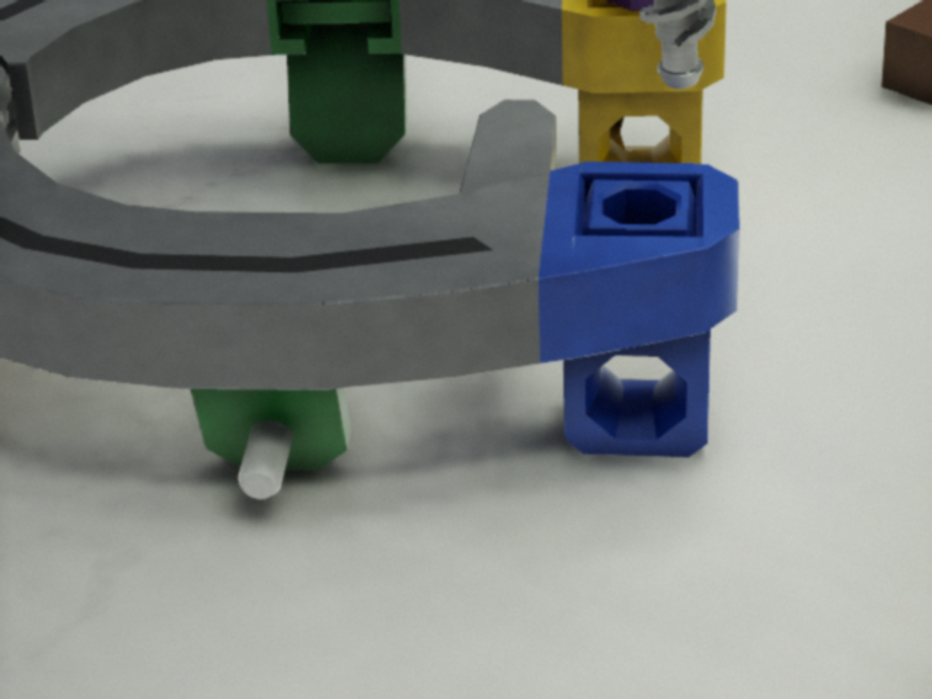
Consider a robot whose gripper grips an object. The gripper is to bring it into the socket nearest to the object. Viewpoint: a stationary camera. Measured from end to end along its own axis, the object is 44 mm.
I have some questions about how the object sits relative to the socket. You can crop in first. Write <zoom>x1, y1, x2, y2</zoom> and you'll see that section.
<zoom>490, 0, 860, 370</zoom>
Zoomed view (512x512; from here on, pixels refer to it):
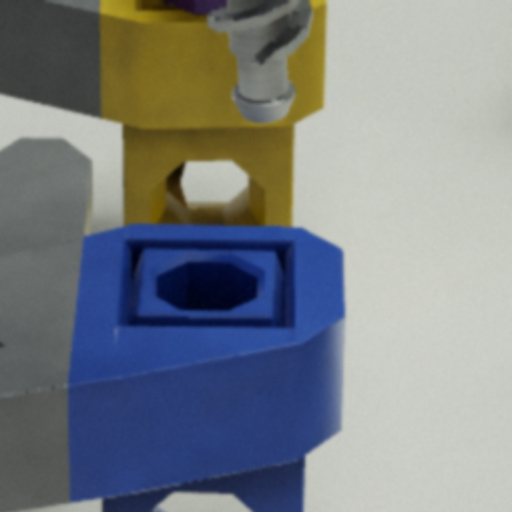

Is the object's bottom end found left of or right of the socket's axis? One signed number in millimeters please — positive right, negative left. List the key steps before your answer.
Leading end at (264, 113), socket at (206, 281)
Gap along the axis ≈ 25.2 mm
Pushed straight in, it lands at (261, 311)
Its miss has a component of 55.0 px right
Scale that way ≈ 8.65 px/mm
Offset = 55.0 / 8.65 = 6.4 mm
So: 6.4

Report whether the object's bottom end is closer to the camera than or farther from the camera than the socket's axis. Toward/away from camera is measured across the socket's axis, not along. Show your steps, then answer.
Leading end at (264, 113), socket at (206, 281)
Gap along the axis ≈ 25.2 mm
Pushed straight in, it lands at (261, 311)
Its miss has a component of 29.3 px closer to the camera
Scale that way ≈ 4.34 px/mm
Offset = 29.3 / 4.34 = 6.8 mm
So: closer

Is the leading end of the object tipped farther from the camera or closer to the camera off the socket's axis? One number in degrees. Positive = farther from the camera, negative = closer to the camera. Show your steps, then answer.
If it were straight, the object would be seen about 63° from end-on
It's seen about 60° from end-on
Its back end leans 63 - 60 = 3° closer to the camera, so its leading end points farther from the camera
So: 3

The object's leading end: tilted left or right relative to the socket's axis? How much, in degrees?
right, 3°

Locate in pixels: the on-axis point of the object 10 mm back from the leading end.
(260, 32)

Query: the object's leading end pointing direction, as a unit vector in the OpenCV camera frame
[0.10, 0.81, 0.58]

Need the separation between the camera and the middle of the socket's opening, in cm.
37.7 cm

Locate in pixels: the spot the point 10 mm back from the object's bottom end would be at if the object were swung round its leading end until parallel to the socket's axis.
(266, 30)
